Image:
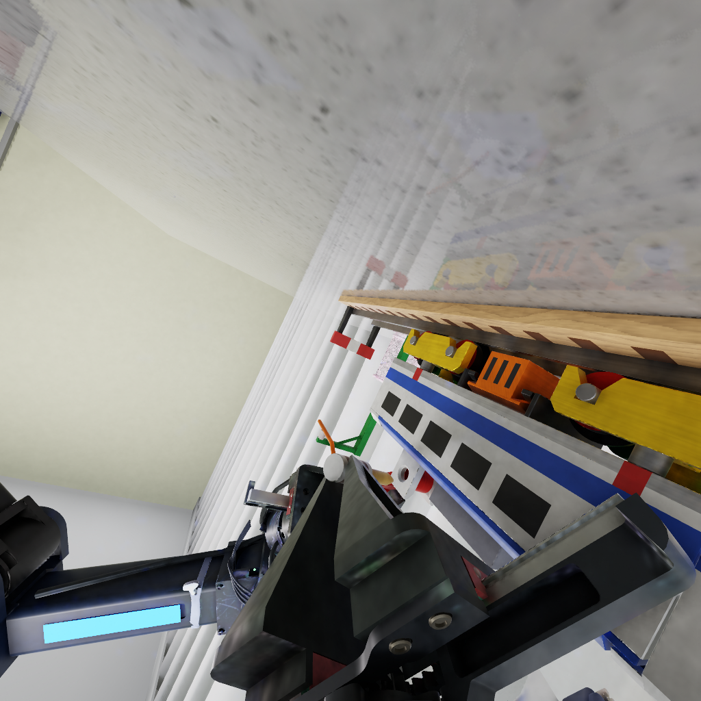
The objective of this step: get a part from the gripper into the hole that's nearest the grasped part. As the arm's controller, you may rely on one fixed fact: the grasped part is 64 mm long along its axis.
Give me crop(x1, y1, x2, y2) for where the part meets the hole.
crop(330, 430, 430, 530)
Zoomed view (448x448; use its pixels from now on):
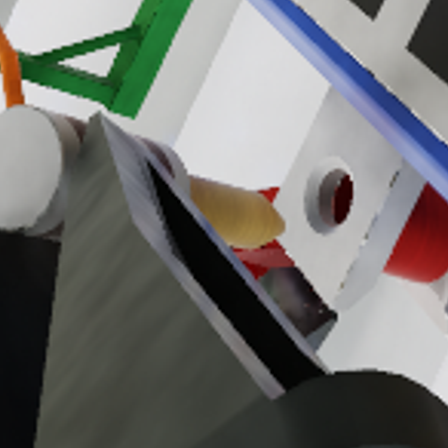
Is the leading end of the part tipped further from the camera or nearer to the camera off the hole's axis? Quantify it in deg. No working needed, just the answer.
23° further
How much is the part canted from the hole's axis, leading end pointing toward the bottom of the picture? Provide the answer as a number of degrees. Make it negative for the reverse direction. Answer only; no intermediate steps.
-1
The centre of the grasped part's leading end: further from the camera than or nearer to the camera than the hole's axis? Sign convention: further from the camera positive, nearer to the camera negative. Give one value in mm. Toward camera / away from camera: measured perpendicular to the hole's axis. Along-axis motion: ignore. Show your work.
Leading end at (276, 225), hole at (328, 195)
Gap along the axis ≈ 9.0 mm
Pushed straight in, it lands at (322, 239)
Its miss has a component of 2.6 px nearer to the camera
Scale that way ≈ 4.31 px/mm
Offset = 2.6 / 4.31 = 0.6 mm
Answer: -0.6
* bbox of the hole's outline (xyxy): [307, 162, 350, 231]
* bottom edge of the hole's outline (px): (321, 230)
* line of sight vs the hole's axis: 50°
